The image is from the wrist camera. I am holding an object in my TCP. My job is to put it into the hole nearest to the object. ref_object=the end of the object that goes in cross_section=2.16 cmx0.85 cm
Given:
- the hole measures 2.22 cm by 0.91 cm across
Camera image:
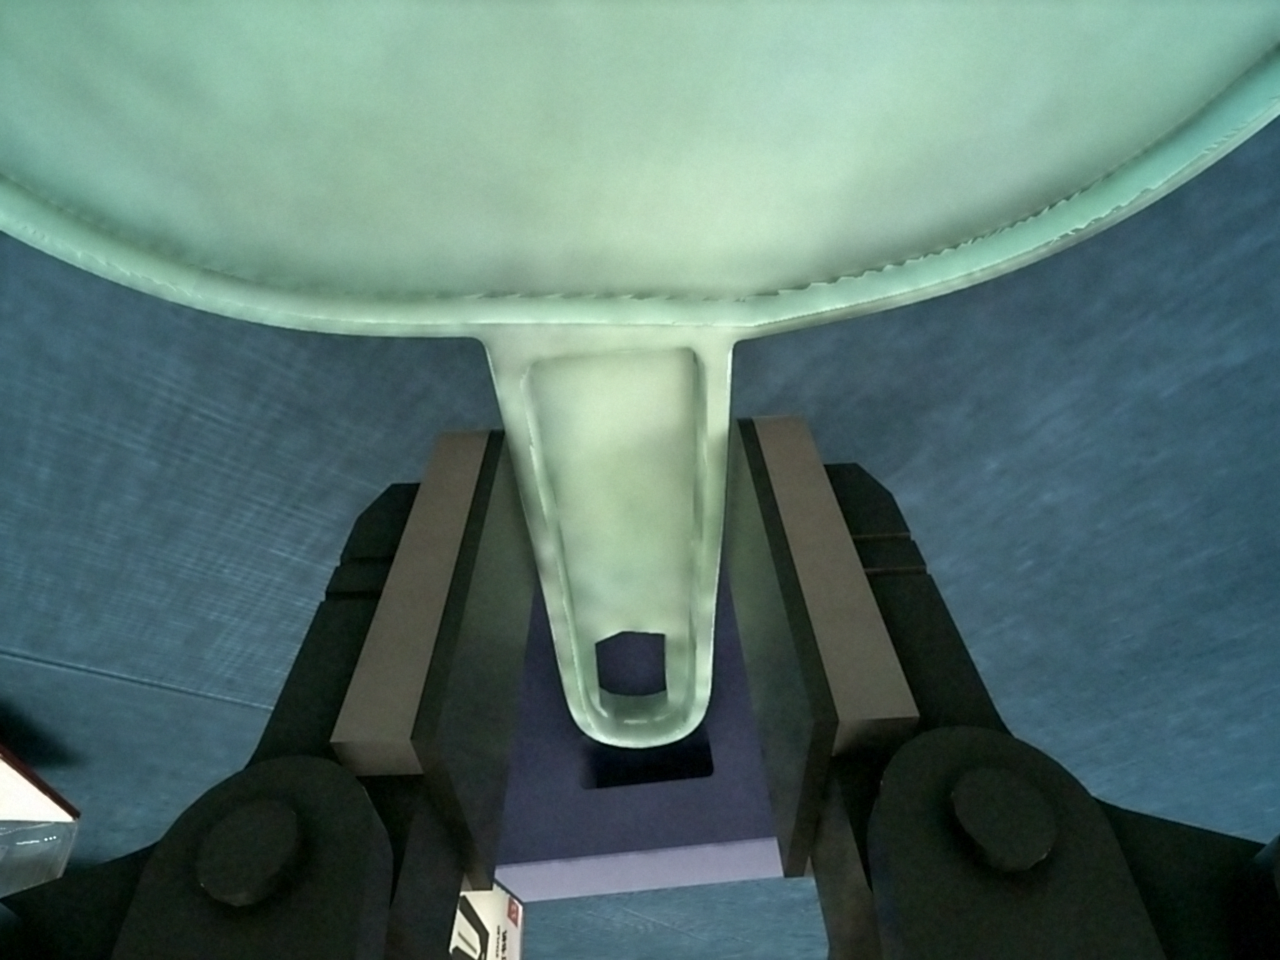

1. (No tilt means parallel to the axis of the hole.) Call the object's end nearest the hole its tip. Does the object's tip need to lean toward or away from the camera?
It needs to lean away from the camera.

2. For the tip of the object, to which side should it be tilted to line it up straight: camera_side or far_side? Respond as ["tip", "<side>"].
["tip", "far_side"]

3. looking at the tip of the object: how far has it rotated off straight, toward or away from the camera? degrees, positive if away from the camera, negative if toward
-3°

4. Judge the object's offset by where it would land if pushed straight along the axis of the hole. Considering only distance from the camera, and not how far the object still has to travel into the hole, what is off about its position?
It is too far from the camera

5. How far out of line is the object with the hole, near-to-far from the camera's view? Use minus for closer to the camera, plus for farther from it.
+3.9 mm

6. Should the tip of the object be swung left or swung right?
It should be swung right.

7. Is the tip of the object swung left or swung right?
It's swung left.

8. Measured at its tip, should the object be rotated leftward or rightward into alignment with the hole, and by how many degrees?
Rightward, 6°

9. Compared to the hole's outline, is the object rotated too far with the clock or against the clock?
with

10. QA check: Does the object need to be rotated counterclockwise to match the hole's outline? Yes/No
Yes
